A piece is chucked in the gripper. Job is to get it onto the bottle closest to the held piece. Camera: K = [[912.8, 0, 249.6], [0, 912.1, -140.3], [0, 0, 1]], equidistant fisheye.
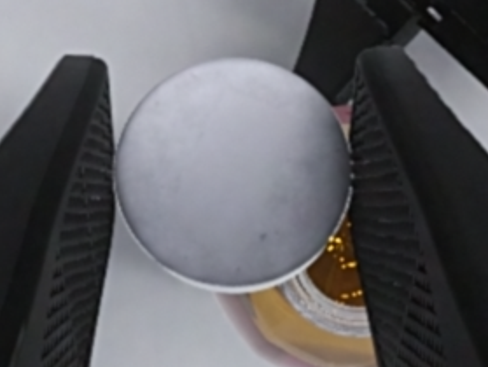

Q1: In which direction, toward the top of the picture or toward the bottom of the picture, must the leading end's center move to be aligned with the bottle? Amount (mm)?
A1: 10 mm down
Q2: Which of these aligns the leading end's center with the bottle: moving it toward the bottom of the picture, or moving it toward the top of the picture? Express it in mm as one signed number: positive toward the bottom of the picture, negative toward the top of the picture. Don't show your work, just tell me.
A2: 10
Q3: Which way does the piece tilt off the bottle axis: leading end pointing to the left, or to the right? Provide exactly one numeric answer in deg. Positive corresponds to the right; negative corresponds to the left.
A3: -4
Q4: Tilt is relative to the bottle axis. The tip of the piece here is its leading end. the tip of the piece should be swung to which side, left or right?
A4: right
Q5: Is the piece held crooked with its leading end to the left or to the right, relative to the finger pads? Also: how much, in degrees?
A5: 1° right
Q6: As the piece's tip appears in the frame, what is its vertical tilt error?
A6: Tip tilted down
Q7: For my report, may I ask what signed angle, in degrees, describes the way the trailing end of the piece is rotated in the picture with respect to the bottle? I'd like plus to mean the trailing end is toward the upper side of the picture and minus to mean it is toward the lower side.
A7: +7°
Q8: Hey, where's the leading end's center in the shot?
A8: x=234, y=185
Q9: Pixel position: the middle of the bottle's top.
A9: x=363, y=253
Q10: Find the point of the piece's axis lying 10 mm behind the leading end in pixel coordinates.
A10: x=232, y=171
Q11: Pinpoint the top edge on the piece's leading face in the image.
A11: x=234, y=81
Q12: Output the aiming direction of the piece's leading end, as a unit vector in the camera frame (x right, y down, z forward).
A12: [0.00, 0.50, 0.86]
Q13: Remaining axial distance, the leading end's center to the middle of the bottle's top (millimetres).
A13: Unclear when looking along the axis: about 6 to 22 mm. A side view would settle it.
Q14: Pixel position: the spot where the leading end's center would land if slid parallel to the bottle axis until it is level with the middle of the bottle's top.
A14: x=245, y=191
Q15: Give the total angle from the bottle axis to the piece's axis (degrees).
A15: 8
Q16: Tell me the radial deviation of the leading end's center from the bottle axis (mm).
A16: 21
